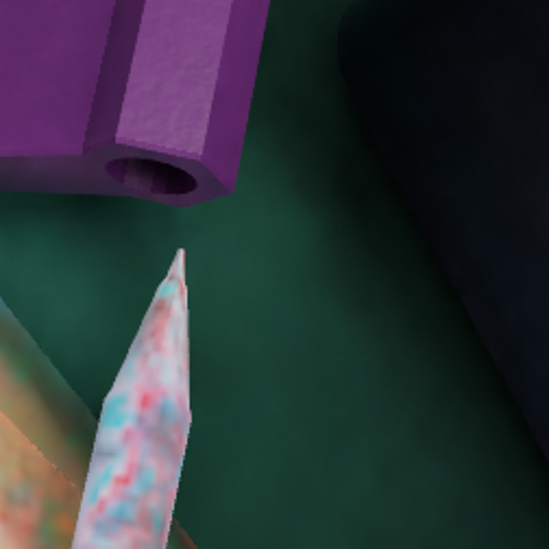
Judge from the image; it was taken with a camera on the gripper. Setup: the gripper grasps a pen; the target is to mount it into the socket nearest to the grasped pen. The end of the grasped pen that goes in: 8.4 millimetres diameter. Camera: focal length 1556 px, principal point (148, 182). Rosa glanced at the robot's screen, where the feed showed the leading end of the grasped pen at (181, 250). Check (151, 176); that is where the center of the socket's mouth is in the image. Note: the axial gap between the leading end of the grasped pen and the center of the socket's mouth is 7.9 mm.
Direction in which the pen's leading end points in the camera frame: [0.20, -0.92, 0.33]
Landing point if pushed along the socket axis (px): (195, 175)

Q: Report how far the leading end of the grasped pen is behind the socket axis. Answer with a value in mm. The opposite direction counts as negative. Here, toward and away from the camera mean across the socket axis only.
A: -2.7

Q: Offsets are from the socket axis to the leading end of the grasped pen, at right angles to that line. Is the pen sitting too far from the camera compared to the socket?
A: No
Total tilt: 1 deg
